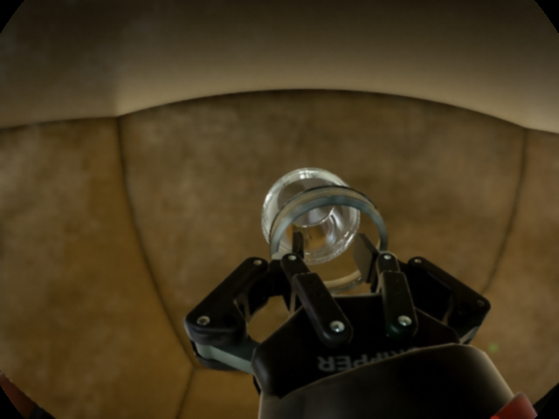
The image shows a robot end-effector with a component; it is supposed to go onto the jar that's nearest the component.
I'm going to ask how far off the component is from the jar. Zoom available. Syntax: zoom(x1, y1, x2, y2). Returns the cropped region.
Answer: zoom(240, 130, 450, 340)
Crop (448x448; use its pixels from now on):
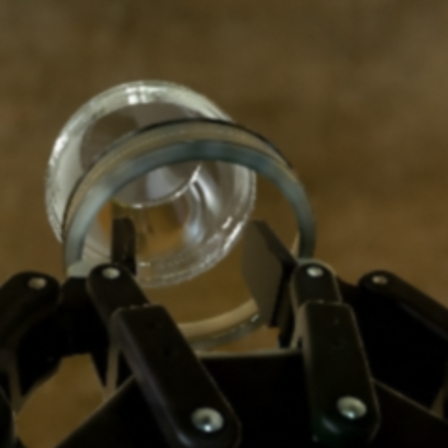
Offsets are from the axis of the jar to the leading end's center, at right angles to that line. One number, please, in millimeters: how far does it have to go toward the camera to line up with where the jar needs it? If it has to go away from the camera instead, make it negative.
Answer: +7 mm
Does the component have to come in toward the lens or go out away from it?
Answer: in
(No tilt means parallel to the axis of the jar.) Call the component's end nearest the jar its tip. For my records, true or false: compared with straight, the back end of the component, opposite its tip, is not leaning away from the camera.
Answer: False
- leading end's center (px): (186, 235)
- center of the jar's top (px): (153, 199)
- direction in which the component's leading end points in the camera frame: [0.04, -0.42, 0.91]
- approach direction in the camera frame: [0.04, -0.35, 0.94]
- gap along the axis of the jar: 21 mm
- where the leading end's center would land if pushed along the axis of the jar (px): (178, 209)
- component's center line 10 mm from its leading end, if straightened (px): (191, 249)
